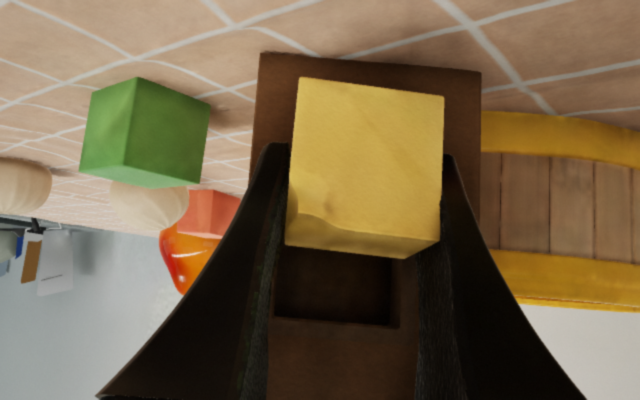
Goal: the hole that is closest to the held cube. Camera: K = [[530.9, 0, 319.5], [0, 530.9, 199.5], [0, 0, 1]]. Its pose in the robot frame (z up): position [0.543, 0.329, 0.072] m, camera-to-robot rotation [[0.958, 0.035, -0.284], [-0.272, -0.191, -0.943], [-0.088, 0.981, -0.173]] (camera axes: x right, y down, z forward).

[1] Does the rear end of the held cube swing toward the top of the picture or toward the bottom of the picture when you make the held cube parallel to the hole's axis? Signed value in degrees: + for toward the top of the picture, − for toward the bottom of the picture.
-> -4
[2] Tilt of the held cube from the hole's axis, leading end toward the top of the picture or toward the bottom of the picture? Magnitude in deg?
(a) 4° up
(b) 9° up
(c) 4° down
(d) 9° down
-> c
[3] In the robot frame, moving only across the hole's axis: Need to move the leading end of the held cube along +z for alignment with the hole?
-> Yes
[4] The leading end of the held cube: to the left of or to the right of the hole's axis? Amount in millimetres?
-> Right, 3 mm
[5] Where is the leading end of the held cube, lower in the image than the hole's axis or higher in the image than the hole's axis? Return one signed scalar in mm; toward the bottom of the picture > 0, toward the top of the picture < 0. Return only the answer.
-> -19
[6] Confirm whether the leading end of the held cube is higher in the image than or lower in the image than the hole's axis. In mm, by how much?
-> Higher, 19 mm
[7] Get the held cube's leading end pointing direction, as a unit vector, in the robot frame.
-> [-0.35, -0.94, 0.07]
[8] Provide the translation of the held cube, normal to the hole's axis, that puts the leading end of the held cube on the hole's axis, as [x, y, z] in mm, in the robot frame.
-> [-0.9, 0.3, 18.7]
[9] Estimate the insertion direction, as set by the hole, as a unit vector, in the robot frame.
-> [-0.32, -0.95, 0.00]
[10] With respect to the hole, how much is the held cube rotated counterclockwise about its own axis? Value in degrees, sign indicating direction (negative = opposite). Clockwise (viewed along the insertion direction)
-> -1
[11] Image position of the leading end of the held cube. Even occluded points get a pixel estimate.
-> (349, 193)
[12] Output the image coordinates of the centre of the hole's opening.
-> (339, 259)
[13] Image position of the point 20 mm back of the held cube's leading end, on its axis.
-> (360, 173)
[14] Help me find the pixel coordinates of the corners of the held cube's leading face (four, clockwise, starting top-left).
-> (296, 129), (410, 142), (405, 259), (284, 247)
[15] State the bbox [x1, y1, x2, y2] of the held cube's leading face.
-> [284, 129, 410, 259]
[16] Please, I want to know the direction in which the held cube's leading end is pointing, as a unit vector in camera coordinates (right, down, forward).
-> [-0.08, 0.23, 0.97]
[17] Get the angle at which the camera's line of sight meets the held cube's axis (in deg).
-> 16°
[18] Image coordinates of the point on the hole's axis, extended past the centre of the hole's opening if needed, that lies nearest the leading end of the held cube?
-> (340, 258)
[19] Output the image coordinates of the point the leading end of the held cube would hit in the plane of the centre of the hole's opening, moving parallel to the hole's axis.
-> (347, 195)
